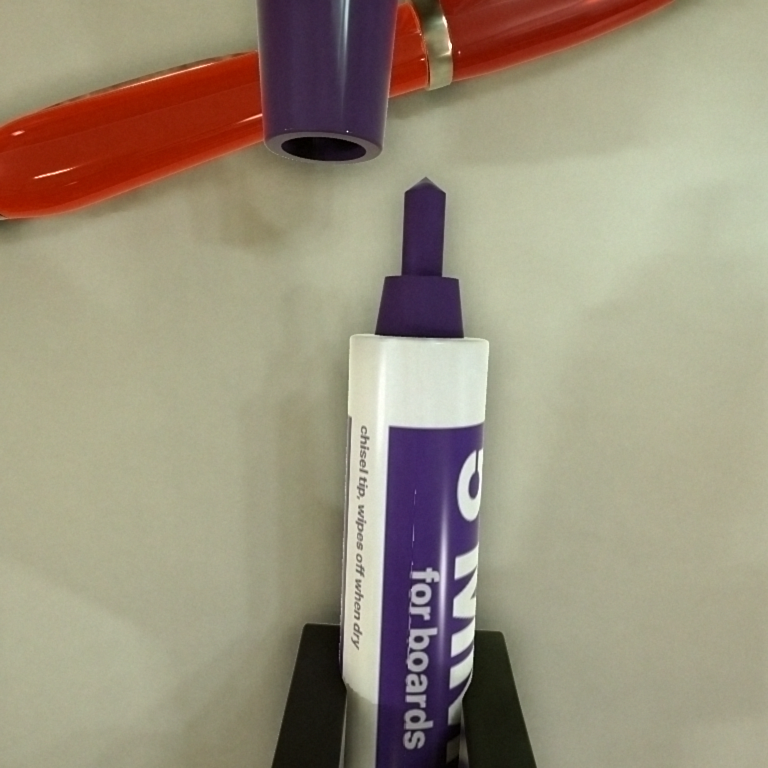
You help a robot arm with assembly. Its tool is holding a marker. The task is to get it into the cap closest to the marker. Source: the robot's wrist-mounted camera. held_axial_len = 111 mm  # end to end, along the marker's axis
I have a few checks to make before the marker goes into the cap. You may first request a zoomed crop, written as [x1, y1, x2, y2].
[250, 0, 720, 470]
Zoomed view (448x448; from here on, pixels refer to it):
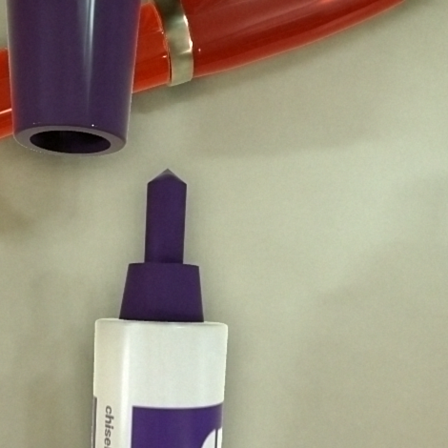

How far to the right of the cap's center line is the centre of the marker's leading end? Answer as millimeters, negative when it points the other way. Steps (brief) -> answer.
Leading end at (167, 168), cap at (70, 142)
Gap along the axis ≈ 4.9 mm
Pushed straight in, it lands at (169, 127)
Its miss has a component of 97.9 px to the right
Scale that way ≈ 7.62 px/mm
Offset = 97.9 / 7.62 = 12.8 mm
Answer: 12.8

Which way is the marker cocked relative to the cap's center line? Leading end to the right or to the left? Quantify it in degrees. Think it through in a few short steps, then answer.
Leading end at (167, 168)
30 mm back along its center line: (157, 405)
If it were straight, that would be at (157, 404)
The difference has a component of 0.1 px to the left
At about 7.63 px/mm, that's 0.1 / 7.63 = 0.0 mm
Its tail end leans asin(0.0 / 30) = 0° that way
Answer: 0°

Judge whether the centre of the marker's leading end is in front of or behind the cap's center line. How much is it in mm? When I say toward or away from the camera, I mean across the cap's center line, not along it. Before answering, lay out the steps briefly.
Leading end at (167, 168), cap at (70, 142)
Gap along the axis ≈ 4.9 mm
Pushed straight in, it lands at (169, 127)
Its miss has a component of 19.9 px toward the viewer
Scale that way ≈ 2.28 px/mm
Offset = 19.9 / 2.28 = 8.7 mm
Answer: in front, 8.7 mm

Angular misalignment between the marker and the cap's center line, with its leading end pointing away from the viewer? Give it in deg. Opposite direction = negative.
0

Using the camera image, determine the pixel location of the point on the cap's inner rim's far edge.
(73, 153)

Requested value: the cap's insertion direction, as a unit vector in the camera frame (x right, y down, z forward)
[0.04, -0.99, -0.11]

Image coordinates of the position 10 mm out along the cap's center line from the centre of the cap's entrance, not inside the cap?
(68, 216)

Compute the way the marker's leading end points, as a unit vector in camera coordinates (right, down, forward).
[0.04, -0.99, -0.11]

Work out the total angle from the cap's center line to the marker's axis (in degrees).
0°
